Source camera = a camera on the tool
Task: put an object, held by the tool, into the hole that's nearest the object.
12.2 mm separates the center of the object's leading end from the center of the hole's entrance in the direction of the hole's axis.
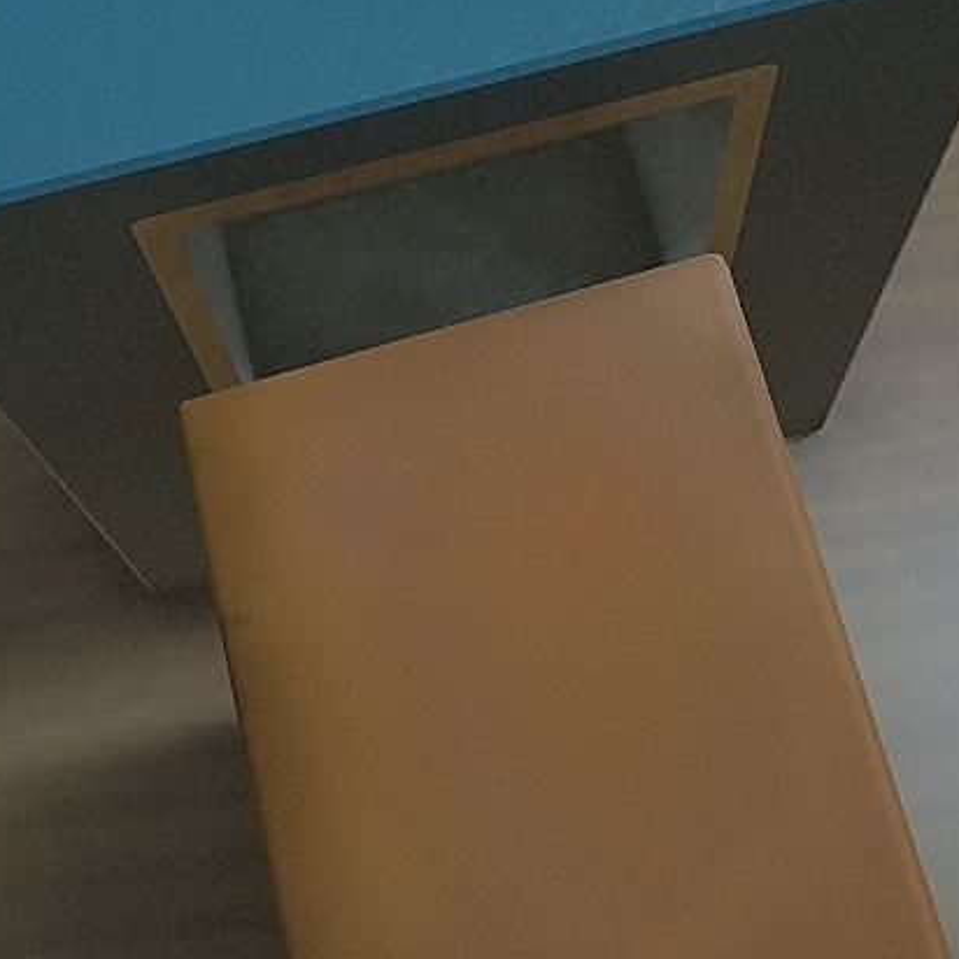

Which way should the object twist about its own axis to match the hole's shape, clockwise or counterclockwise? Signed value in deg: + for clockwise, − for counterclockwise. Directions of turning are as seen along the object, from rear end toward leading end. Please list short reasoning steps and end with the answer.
Across its leading end, its midline runs from [254, 483] to [726, 352]
Matched to the hole, that would run from [249, 476] to [725, 361]
So it's rolled about 6° counterclockwise
Answer: 6
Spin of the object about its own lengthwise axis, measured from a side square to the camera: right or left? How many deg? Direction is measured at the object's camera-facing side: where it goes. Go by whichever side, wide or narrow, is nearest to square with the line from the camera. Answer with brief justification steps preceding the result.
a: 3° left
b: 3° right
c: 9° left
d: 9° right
Across its leading end, its midline runs from [254, 483] to [726, 352]
Square to the camera, that would run from [251, 479] to [726, 357]
So it's rolled about 3° left
Answer: a
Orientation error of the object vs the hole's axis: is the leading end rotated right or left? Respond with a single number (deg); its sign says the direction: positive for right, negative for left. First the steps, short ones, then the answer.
Leading end at [487, 418]
30 mm back along its center line: [584, 785]
If it were straight, that would be at [586, 784]
The difference has a component of 2.3 px left
At about 13.21 px/mm, that's 2.3 / 13.21 = 0.2 mm
Its rear end leans asin(0.2 / 30) = 0° that way
Answer: 0
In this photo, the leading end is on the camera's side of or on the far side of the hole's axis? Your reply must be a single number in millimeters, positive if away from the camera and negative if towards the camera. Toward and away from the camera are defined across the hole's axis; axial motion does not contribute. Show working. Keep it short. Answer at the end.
Leading end at [487, 418], hole at [468, 291]
Gap along the axis ≈ 12.2 mm
Pushed straight in, it lands at [451, 284]
Its miss has a component of 11.5 px towards the camera
Scale that way ≈ 4.32 px/mm
Offset = 11.5 / 4.32 = 2.7 mm
Answer: -2.7
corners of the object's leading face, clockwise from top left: [170, 398], [721, 243], [730, 434], [317, 546]
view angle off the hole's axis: 69°
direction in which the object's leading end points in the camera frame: [-0.22, -0.90, 0.38]
